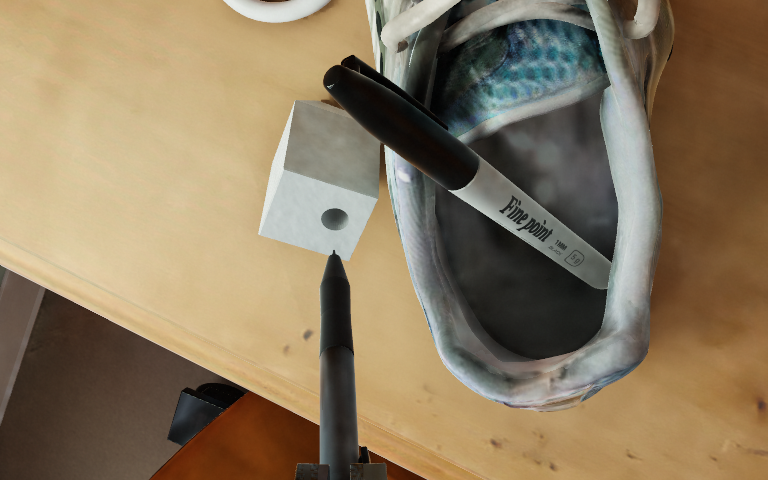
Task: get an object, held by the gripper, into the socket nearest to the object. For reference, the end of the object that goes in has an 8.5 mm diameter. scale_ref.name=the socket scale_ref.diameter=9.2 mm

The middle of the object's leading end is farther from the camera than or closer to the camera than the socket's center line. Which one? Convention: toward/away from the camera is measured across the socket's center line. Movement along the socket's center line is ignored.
closer

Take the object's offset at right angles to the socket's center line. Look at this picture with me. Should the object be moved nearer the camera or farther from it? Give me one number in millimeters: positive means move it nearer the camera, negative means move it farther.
-2 mm

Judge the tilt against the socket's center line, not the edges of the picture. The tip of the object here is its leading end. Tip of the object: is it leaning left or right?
Left.

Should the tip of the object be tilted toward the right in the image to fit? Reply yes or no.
yes

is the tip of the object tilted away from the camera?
yes

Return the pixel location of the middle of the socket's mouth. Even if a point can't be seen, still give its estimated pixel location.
(335, 219)

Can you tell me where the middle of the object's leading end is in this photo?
(333, 250)

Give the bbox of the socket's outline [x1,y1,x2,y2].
[321, 208, 348, 230]

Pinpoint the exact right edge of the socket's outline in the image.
(349, 220)

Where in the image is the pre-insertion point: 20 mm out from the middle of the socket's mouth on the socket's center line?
(331, 258)

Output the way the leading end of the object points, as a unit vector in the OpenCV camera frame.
[-0.08, -0.54, 0.84]

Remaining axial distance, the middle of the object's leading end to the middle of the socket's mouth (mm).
19 mm

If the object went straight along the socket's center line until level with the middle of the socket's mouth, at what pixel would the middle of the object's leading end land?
(336, 213)

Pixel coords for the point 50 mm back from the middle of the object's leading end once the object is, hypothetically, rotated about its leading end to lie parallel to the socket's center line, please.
(323, 370)
